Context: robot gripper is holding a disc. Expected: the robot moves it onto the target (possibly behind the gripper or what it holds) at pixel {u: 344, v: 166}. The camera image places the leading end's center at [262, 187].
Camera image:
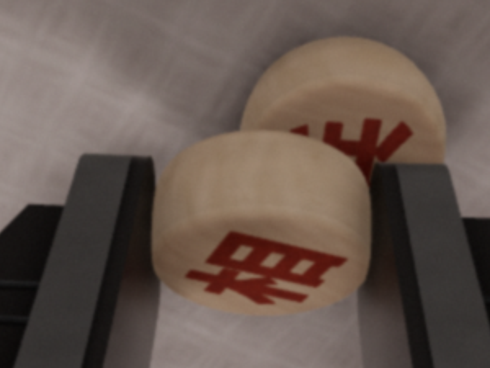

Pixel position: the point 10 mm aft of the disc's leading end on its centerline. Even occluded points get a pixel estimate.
[260, 266]

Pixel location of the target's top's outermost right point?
[446, 160]

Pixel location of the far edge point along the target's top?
[346, 240]

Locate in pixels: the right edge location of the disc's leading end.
[368, 184]

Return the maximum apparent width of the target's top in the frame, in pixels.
200 px

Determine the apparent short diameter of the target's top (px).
157 px

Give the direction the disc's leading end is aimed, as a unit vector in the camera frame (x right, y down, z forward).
[0.04, -0.83, 0.56]

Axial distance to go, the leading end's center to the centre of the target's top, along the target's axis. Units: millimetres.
4.6 mm

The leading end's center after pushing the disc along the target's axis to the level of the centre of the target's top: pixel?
[262, 162]

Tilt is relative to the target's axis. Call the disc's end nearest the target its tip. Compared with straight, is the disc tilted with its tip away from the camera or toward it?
It's tilted with its tip toward the camera.

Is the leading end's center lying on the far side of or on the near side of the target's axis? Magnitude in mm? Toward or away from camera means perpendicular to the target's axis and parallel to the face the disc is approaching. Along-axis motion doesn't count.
near side, 1.3 mm

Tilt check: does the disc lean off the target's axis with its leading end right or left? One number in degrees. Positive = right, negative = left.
+2

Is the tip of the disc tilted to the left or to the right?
The tip is tilted to the right.
